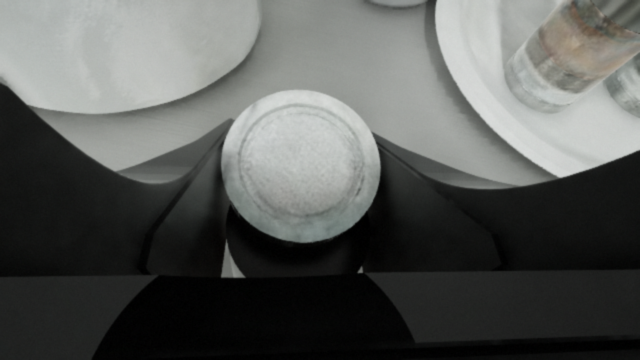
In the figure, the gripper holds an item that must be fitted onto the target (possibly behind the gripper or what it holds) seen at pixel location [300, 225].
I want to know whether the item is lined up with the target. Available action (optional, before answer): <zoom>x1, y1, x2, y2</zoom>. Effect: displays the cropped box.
<zoom>130, 20, 470, 360</zoom>
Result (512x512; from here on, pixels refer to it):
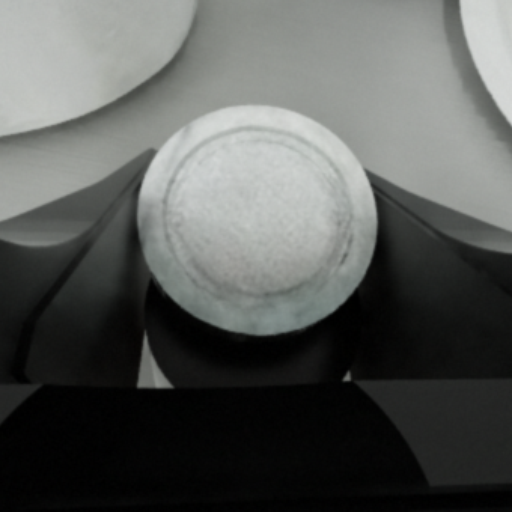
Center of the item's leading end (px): (253, 234)
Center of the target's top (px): (256, 309)
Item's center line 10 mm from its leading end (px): (258, 218)
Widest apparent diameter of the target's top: 221 px
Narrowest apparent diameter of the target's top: 208 px
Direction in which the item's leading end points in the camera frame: [-0.14, 0.25, 0.96]
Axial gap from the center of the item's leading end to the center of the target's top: 3.6 mm
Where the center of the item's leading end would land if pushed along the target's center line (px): (251, 242)
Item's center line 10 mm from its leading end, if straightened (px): (260, 209)
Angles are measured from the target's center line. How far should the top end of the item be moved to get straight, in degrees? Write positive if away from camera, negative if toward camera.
+10°
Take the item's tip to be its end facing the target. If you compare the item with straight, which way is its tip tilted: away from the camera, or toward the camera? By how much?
Away from the camera, 10 degrees
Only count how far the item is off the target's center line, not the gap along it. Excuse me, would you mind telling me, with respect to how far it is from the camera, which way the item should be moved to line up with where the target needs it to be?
Nearer the camera
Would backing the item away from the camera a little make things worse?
Yes
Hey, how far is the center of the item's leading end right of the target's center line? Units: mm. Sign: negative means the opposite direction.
-4.7
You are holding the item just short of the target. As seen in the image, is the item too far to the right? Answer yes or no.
No
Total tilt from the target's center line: 10°
